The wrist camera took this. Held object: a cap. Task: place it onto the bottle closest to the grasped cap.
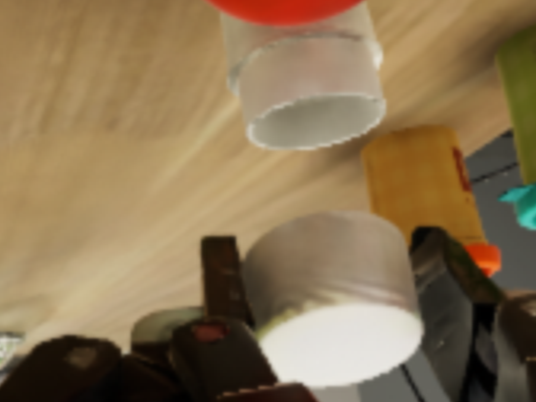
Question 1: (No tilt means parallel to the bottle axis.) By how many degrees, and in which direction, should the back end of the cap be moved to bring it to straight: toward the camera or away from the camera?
21.4°, away from the camera
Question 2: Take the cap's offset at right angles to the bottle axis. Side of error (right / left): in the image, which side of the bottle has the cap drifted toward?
Left
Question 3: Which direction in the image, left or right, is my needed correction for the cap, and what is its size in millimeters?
Right, 3.2 mm
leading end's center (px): (324, 262)
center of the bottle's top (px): (316, 124)
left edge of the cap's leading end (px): (242, 276)
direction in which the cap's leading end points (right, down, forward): [-0.03, -0.76, 0.64]
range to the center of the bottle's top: 17.5 cm
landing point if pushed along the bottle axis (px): (301, 127)
